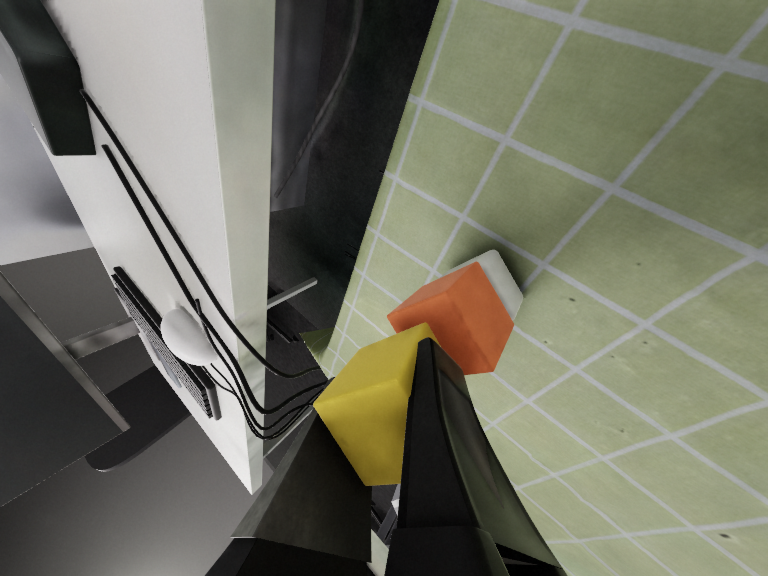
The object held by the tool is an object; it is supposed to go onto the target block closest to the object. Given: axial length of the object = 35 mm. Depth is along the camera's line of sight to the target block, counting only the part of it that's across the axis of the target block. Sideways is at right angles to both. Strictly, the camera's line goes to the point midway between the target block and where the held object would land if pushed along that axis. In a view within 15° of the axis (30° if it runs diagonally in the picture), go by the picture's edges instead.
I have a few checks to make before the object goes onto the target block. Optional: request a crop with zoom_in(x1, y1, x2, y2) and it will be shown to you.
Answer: zoom_in(290, 230, 520, 460)
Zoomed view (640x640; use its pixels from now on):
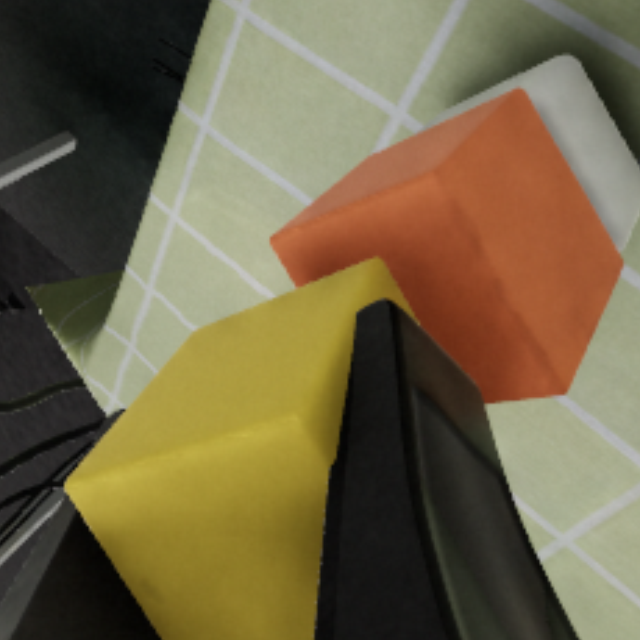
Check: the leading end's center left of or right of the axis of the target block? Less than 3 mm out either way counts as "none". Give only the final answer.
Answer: none
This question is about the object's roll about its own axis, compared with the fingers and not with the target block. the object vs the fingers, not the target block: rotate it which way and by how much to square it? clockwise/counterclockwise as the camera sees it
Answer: counterclockwise, 3.1°
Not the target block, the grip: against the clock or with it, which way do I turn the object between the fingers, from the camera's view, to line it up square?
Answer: against
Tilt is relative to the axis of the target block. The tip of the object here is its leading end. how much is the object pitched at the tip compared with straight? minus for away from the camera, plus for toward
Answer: -13.9°
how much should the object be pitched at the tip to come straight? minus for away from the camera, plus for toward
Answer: +13.9°
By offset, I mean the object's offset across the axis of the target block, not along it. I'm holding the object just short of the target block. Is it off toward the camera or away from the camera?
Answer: It's off away from the camera.
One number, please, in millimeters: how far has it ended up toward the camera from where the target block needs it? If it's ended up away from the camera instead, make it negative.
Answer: -12 mm
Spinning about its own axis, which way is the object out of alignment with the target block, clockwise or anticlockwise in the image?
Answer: It's out clockwise.
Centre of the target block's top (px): (399, 311)
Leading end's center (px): (336, 388)
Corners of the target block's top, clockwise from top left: (262, 240), (435, 169), (570, 399), (372, 421)
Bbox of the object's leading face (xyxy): [192, 251, 498, 502]
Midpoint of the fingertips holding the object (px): (290, 408)
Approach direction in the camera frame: [0.58, -0.39, 0.72]
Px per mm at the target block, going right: 7.0
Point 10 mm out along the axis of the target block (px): (368, 350)
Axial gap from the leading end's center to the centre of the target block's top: 9 mm
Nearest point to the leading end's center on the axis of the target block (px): (370, 347)
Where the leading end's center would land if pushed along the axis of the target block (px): (365, 352)
